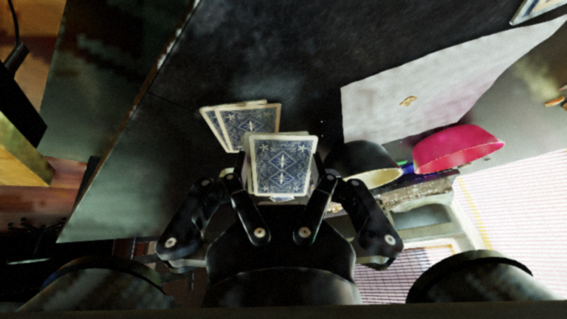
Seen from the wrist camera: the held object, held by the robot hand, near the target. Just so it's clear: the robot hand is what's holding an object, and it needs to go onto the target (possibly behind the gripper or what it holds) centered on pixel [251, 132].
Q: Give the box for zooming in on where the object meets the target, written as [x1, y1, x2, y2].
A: [140, 50, 340, 250]
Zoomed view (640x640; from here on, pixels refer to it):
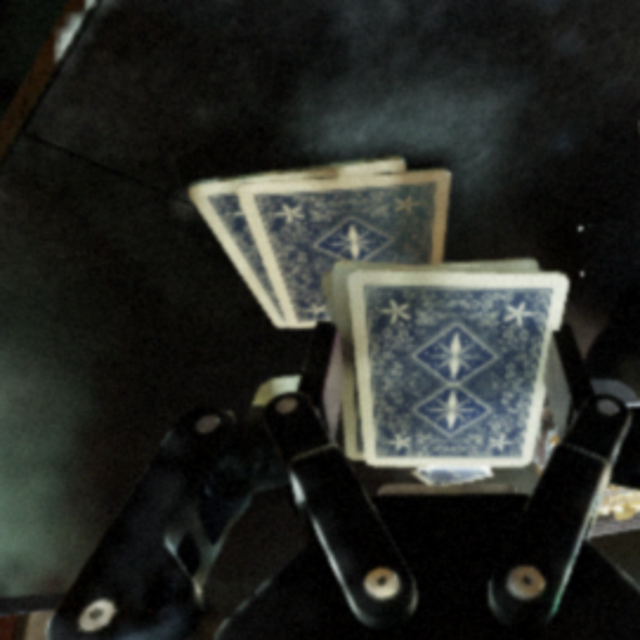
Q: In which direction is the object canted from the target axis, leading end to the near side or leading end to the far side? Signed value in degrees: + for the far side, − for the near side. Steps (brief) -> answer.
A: If it were straight, the object would be seen about 67° from end-on
It's seen about 44° from end-on
Its tail end leans 67 - 44 = 23° to the near side, so its leading end points to the far side
Final answer: 23
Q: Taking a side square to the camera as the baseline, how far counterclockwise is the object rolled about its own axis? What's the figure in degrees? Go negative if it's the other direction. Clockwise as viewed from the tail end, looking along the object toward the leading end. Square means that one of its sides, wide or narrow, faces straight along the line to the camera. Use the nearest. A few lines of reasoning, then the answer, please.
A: Across its leading end, its midline runs from x=339, y=374 to x=540, y=373
Square to the camera, that would run from x=339, y=374 to x=540, y=373
So it's rolled about 0°
Final answer: 0
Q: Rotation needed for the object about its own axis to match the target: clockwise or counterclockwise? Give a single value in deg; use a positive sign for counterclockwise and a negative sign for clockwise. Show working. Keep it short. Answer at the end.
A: Across its leading end, its midline runs from x=339, y=374 to x=540, y=373
Matched to the target, that would run from x=339, y=372 to x=540, y=375
So it's rolled about 1° counterclockwise
Final answer: -1
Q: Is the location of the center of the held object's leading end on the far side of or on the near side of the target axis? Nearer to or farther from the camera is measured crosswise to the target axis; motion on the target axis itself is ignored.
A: Far side
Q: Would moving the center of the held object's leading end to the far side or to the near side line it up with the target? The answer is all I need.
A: Near side
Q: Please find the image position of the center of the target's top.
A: x=356, y=263
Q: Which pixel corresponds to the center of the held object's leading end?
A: x=440, y=373
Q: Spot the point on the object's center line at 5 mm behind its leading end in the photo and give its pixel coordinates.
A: x=440, y=384
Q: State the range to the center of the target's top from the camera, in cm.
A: 21.5 cm
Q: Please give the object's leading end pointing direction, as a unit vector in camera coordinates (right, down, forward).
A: [-0.02, -0.66, 0.75]
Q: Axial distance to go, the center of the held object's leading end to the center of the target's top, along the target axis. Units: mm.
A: 46.2 mm
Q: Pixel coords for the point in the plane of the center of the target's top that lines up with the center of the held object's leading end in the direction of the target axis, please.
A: x=422, y=261
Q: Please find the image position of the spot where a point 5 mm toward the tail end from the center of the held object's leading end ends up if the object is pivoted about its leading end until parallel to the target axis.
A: x=442, y=387
